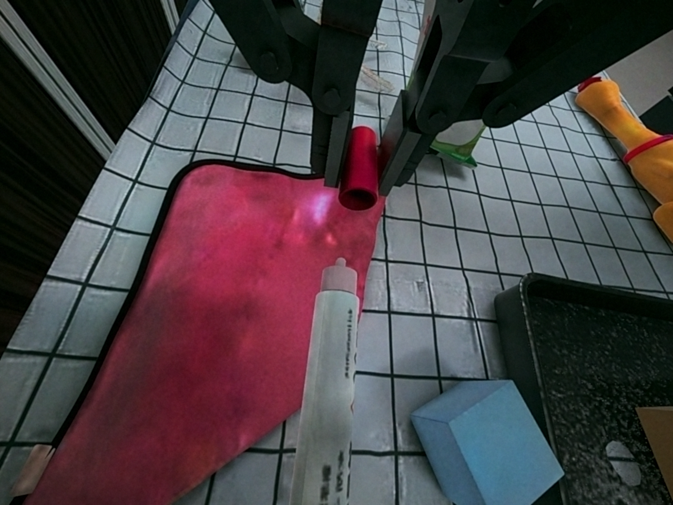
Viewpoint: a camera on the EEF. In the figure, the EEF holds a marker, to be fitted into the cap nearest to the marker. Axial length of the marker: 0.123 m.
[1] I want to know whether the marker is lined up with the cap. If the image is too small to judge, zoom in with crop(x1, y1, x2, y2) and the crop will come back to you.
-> crop(240, 120, 490, 370)
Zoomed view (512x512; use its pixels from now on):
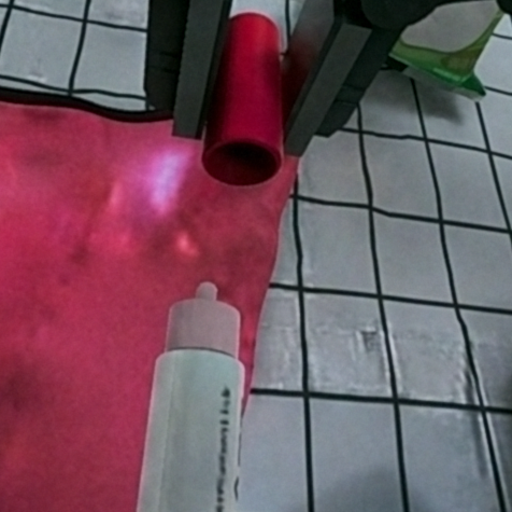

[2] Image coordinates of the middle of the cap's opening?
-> (241, 164)

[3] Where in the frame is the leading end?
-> (207, 282)

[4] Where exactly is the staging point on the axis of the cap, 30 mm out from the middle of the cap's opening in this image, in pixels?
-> (233, 302)

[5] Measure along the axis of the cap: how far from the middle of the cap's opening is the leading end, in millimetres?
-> 26 mm

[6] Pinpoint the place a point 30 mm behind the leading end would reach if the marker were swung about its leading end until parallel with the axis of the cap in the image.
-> (193, 453)

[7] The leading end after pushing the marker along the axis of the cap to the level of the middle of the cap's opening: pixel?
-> (216, 169)

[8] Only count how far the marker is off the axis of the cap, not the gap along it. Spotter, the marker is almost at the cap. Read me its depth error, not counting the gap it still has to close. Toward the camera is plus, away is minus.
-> -2 mm

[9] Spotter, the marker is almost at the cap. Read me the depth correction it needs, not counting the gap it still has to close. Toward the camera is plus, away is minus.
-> +2 mm

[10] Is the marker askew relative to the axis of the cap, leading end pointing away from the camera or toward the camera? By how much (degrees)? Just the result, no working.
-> away, 1°
